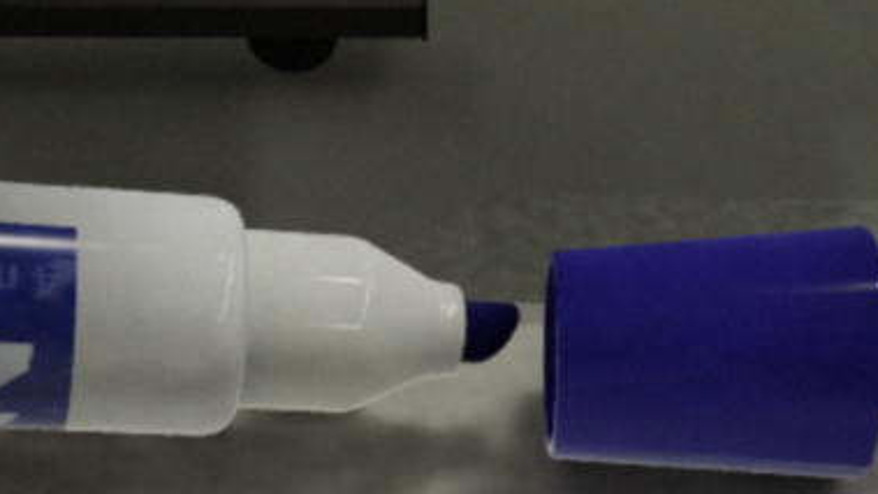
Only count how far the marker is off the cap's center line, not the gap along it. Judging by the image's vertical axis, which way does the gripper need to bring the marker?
Down

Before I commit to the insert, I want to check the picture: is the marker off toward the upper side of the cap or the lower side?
It's off toward the upper side in the picture.

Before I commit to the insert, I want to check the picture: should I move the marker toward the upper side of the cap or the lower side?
Move it toward the lower side in the picture.

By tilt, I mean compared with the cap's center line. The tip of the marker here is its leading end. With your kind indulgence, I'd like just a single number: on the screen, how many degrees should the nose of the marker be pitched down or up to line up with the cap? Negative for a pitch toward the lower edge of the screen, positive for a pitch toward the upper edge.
+3°

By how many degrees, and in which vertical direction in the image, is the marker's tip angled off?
3° down

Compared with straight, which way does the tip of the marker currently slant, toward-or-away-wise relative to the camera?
Away from the camera

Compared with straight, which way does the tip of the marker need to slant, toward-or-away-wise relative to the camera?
Toward the camera

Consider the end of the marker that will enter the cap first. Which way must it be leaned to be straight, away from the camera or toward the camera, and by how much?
Toward the camera, 15°
